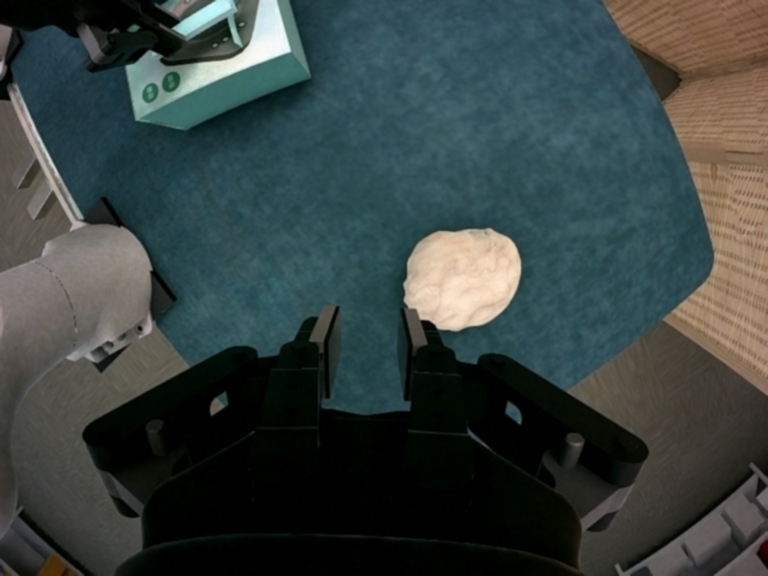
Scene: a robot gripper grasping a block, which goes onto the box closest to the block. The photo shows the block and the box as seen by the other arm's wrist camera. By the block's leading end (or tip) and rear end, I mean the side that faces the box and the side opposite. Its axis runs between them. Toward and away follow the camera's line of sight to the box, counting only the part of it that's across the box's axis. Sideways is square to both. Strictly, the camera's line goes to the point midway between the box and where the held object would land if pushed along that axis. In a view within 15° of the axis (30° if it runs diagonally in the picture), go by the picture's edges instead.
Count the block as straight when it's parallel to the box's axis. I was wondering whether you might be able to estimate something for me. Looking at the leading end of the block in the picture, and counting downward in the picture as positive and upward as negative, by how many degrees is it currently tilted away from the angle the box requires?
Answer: +7°
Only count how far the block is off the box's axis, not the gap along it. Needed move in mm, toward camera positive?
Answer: -11.1 mm
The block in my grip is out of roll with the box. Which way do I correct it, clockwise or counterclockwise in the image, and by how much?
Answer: Clockwise, by 9°.
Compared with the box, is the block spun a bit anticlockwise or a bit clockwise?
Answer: anticlockwise
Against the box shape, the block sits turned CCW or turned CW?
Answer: CCW
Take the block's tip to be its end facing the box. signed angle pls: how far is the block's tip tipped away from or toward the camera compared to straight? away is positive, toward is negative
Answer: -11°
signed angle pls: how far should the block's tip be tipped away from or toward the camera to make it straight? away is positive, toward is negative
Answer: +11°
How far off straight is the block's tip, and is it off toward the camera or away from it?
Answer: 11°, toward the camera
